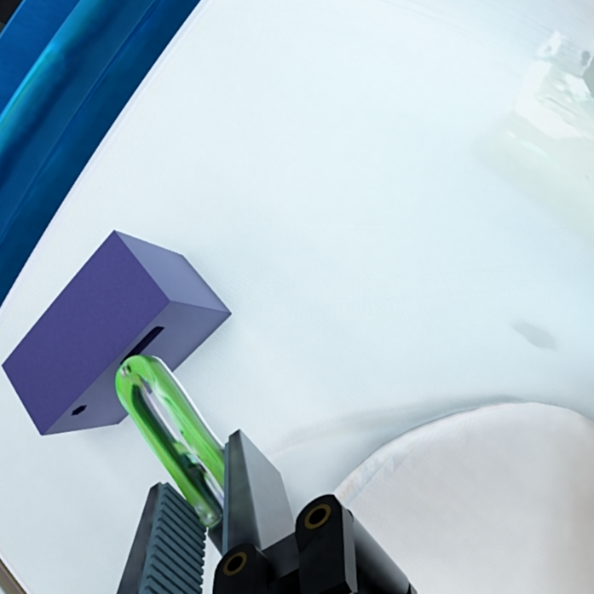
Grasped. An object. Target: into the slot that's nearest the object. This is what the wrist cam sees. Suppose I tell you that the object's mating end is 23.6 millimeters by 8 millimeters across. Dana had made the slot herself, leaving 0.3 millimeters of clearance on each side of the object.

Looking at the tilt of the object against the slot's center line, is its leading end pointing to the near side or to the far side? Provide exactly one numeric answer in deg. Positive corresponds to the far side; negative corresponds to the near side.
3

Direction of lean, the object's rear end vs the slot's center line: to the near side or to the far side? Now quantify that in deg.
Near side, 3 degrees

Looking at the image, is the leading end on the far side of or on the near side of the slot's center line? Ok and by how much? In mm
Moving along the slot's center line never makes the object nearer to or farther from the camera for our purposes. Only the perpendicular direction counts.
Near side, 10 mm

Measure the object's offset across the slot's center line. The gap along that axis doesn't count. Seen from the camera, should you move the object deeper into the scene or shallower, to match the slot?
Deeper

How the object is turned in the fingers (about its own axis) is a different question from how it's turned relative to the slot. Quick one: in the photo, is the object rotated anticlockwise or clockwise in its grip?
It's rotated anticlockwise in its grip.

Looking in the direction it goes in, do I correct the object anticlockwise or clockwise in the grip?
clockwise

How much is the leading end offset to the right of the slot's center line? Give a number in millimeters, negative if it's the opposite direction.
-8

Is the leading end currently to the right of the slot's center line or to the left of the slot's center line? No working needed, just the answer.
Left

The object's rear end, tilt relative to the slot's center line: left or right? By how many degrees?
Left, 1 degree

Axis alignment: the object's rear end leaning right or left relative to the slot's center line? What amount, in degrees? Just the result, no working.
Left, 1 degree
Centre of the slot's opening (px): [141, 346]
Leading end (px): [128, 362]
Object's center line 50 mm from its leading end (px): [200, 469]
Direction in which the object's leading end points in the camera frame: [-0.54, -0.71, 0.45]
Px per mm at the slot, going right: 2.5
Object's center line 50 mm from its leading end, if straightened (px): [204, 468]
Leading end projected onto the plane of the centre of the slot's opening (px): [119, 350]
